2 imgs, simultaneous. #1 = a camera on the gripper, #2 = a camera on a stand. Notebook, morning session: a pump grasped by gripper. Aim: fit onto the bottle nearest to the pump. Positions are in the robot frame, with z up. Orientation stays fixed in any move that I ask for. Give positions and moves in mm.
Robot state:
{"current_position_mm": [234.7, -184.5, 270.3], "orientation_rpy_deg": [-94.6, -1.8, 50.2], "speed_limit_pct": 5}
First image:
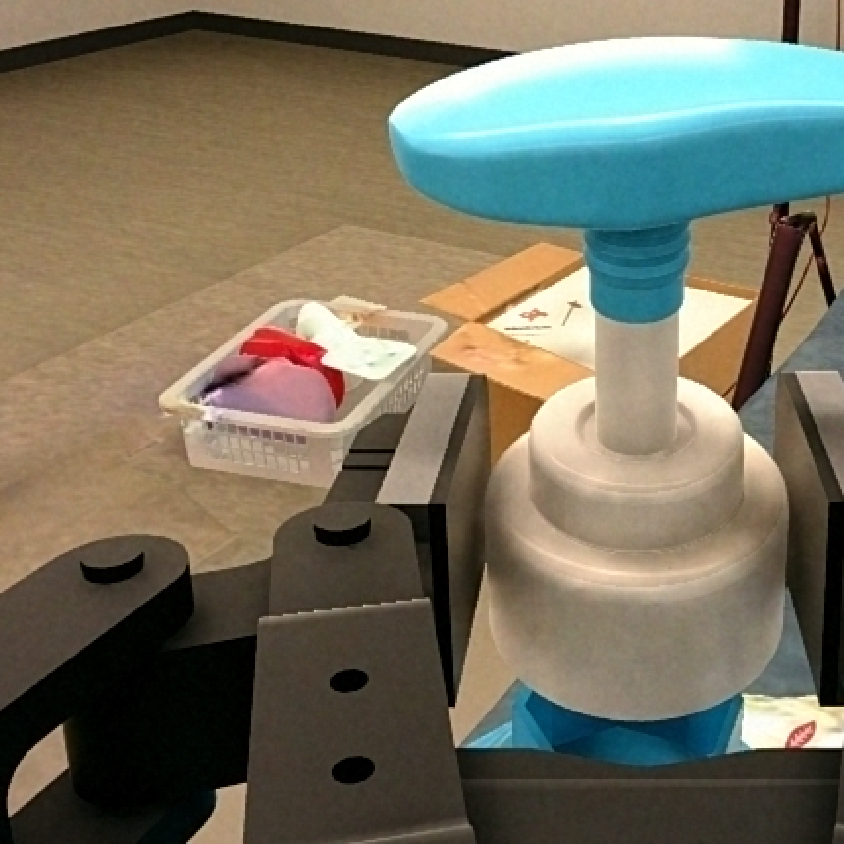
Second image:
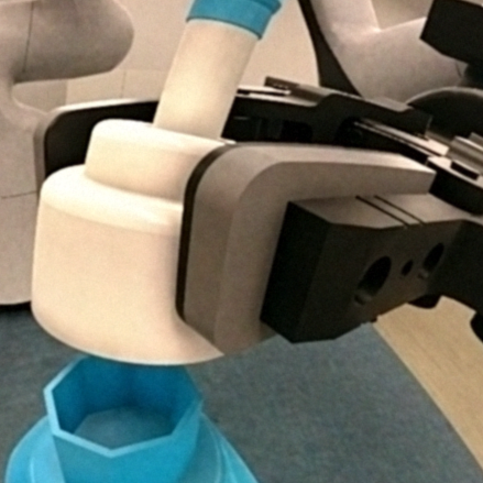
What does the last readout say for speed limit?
5%
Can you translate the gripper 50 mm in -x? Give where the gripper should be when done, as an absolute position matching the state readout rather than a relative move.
[184.7, -184.5, 270.3]
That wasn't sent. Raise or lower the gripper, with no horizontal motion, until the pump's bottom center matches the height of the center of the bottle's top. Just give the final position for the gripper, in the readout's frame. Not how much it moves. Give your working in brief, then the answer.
Now at [234.7, -184.5, 270.3]
Move by [0.0, 0.0, -17.8]
x: 234.7 + 0.0 = 234.7
y: -184.5 + 0.0 = -184.5
z: 270.3 - 17.8 = 252.5
So: [234.7, -184.5, 252.5]
